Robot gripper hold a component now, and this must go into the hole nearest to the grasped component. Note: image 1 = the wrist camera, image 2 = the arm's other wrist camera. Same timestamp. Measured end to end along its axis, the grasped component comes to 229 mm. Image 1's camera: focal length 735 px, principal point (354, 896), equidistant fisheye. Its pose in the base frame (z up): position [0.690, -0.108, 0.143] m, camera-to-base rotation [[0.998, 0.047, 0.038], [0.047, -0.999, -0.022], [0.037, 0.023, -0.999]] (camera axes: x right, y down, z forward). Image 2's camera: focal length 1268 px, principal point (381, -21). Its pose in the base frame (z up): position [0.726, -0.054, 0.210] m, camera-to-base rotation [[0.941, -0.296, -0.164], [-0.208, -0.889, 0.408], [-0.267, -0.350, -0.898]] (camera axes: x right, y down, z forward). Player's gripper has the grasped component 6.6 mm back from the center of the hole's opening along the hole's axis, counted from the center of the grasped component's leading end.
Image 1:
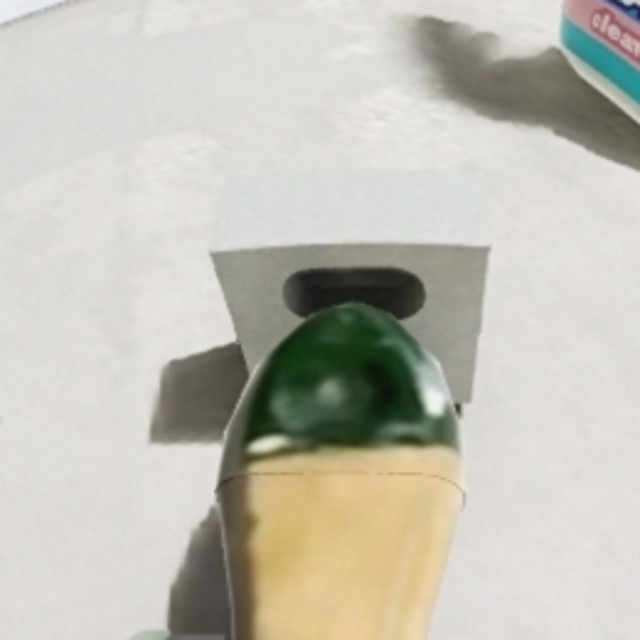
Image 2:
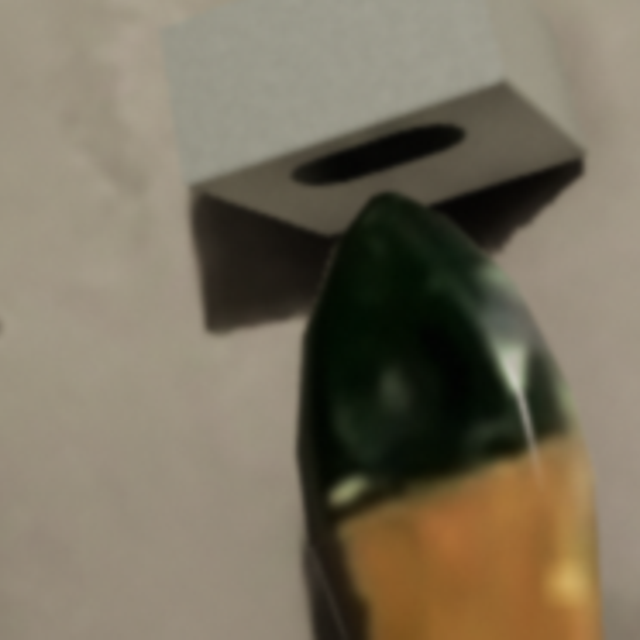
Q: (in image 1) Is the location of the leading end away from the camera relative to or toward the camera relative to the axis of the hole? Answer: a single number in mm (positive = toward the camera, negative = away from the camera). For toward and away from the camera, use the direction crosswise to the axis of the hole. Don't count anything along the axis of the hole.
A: 2.6
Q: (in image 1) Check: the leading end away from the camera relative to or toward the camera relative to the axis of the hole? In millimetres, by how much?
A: toward, 2.6 mm
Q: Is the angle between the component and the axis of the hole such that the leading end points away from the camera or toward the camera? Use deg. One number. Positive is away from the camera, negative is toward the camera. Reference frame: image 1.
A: 1
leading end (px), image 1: (353, 309)
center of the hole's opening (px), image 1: (353, 294)
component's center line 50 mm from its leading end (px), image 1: (335, 547)
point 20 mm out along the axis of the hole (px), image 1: (347, 372)
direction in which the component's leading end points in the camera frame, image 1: [0.05, -1.00, -0.01]
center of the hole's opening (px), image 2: (378, 156)
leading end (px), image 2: (384, 196)
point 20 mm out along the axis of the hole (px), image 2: (408, 296)
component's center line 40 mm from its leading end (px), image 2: (449, 505)
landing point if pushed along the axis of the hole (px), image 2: (374, 151)
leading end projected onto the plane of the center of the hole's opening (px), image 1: (355, 285)
